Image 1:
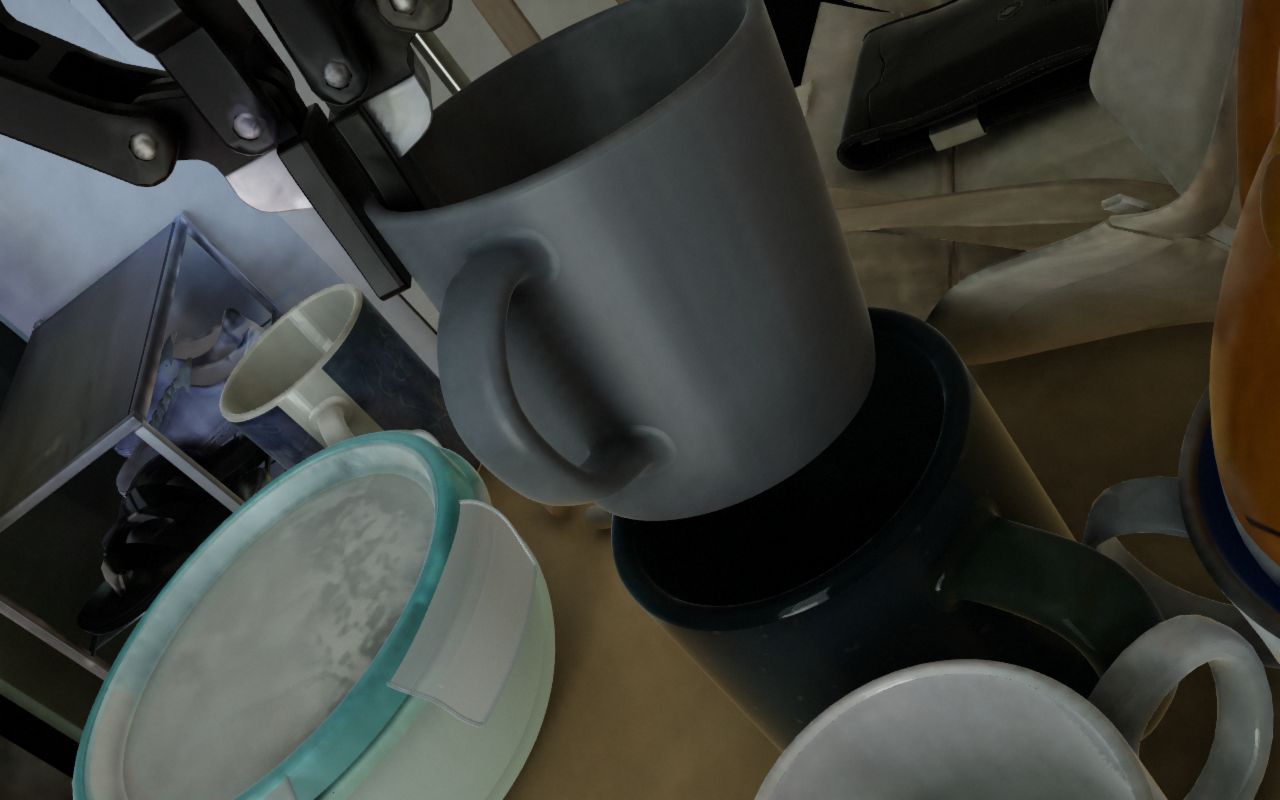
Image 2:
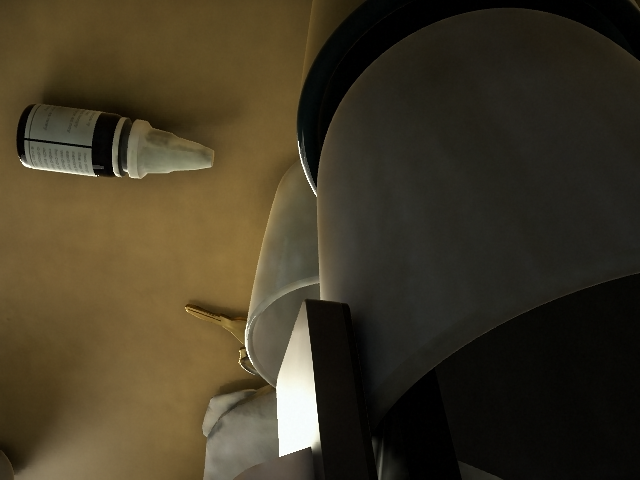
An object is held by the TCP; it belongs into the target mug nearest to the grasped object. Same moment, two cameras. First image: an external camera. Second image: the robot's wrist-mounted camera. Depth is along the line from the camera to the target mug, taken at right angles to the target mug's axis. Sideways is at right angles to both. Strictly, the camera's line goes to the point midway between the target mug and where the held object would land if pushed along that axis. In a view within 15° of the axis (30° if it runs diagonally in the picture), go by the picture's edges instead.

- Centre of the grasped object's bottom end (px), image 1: (722, 408)
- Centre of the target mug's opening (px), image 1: (773, 450)
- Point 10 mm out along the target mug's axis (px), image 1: (752, 423)
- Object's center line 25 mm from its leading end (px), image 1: (677, 324)
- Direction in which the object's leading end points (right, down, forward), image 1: [0.43, 0.76, 0.49]
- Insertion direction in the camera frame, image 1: [0.55, 0.65, 0.53]
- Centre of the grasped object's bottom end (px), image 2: (475, 157)
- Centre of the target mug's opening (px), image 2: (477, 142)
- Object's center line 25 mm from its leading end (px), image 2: (506, 222)
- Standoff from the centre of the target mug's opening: 15 mm
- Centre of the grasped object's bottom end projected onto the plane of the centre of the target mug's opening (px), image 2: (469, 123)
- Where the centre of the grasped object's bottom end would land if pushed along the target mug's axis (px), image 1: (754, 448)
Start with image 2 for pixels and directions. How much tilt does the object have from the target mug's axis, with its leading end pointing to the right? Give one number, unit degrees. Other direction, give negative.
-9.4
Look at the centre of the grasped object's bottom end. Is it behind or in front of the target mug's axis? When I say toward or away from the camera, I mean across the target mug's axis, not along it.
In front
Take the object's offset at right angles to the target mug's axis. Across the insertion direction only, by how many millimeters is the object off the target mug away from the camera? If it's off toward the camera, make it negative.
-6 mm
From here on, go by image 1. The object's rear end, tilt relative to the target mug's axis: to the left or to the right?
Right
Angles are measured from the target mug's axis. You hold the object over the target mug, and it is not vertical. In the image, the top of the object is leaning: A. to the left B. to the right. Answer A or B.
B
